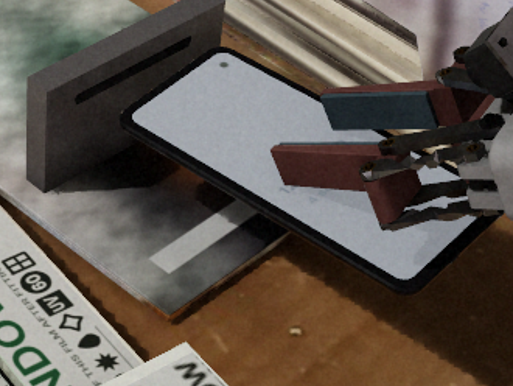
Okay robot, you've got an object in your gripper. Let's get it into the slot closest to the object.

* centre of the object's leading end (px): (166, 82)
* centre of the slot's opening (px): (134, 69)
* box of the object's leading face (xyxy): [119, 47, 210, 117]
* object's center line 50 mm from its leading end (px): (239, 123)
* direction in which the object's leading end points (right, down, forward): [-0.72, -0.45, 0.53]
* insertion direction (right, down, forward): [-0.68, -0.51, 0.53]
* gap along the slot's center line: 21 mm
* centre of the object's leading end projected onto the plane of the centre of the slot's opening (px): (139, 63)

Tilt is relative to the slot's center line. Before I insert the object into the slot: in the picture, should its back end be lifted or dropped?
Dropped

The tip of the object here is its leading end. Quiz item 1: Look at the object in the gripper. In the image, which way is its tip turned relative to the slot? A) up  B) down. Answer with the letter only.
B

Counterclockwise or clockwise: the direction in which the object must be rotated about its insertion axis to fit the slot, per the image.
clockwise

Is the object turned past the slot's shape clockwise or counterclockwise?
counterclockwise
